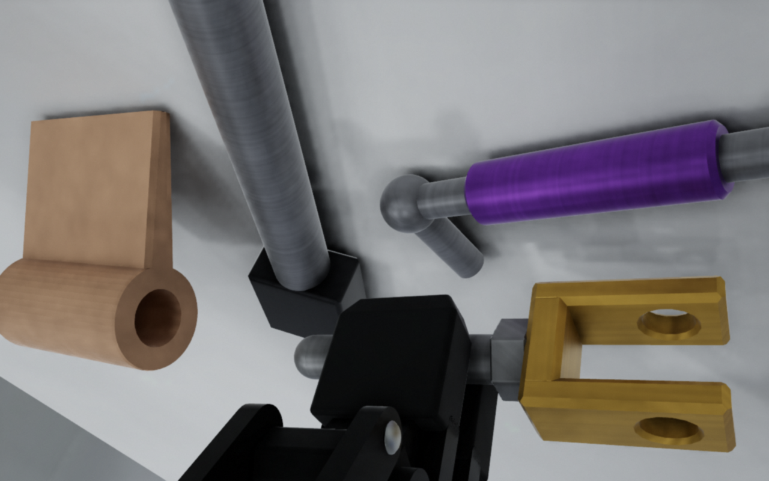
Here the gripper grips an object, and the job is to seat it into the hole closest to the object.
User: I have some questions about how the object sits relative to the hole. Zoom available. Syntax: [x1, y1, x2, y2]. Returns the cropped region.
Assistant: [30, 151, 360, 481]
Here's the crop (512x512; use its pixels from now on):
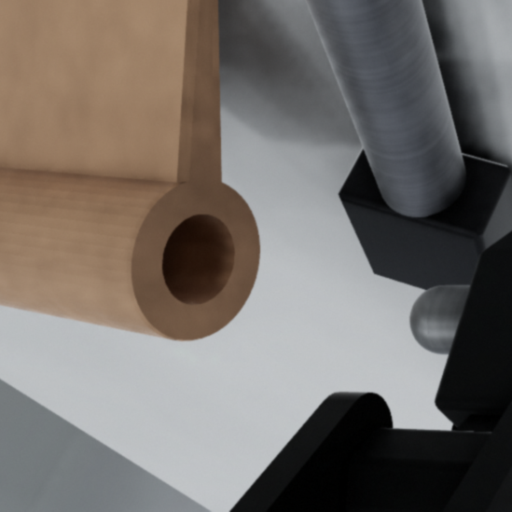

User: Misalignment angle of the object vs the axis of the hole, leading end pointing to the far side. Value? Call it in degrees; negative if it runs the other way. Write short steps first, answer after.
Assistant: Leading end at [415, 319]
10 mm back along its center line: [499, 320]
If it were straight, that would be at [494, 331]
The difference has a component of 3.7 px to the far side
At about 5.59 px/mm, that's 3.7 / 5.59 = 0.7 mm
Its rear end leans asin(0.7 / 10) = 4° that way, so its leading end points to the near side
So: -4

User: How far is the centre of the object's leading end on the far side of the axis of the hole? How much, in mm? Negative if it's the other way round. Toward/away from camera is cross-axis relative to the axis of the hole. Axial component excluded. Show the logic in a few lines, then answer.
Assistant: Leading end at [415, 319], hole at [199, 259]
Gap along the axis ≈ 33.9 mm
Pushed straight in, it lands at [193, 284]
Its miss has a component of 0.8 px to the near side
Scale that way ≈ 6.53 px/mm
Offset = 0.8 / 6.53 = 0.1 mm
So: -0.1
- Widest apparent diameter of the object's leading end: 56 px
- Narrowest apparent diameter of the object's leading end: 31 px
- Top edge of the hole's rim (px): [208, 214]
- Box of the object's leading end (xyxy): [399, 291, 430, 347]
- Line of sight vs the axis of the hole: 41 degrees
